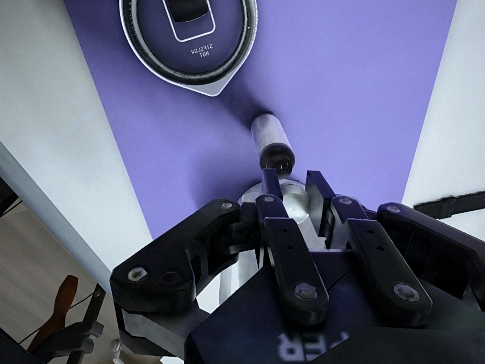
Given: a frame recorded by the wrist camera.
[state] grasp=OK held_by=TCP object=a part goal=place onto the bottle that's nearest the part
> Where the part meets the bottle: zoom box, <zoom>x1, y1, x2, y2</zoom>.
<zoom>250, 150, 350, 250</zoom>
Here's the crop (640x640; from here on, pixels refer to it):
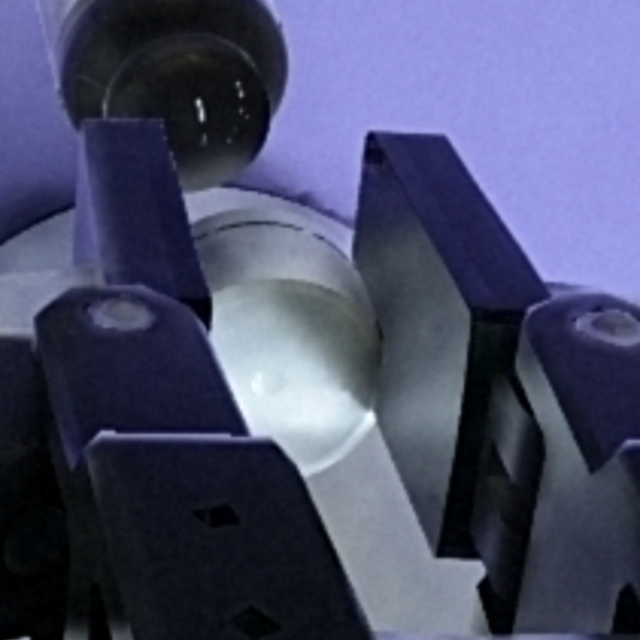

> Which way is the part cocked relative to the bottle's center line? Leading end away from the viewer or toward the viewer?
Away

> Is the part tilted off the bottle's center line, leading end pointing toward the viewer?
No

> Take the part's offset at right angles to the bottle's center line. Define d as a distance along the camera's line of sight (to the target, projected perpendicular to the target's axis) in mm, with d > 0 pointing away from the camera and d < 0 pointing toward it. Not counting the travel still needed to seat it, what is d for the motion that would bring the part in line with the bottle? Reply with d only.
-8

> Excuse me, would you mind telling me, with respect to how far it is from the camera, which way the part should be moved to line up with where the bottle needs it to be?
Nearer the camera

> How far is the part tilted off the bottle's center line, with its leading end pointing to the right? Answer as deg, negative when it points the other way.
0

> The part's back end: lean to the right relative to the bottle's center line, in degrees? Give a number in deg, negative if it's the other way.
0
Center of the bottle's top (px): (190, 126)
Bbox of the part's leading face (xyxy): [130, 205, 362, 410]
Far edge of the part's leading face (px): (277, 404)
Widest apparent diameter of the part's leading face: 235 px
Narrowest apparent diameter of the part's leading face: 202 px
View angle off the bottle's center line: 34°
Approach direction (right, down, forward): [-0.07, -0.56, 0.82]
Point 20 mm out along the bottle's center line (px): (229, 242)
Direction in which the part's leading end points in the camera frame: [-0.01, -0.43, 0.90]
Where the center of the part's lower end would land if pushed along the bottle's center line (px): (206, 188)
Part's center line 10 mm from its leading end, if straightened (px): (268, 379)
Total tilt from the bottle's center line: 10°
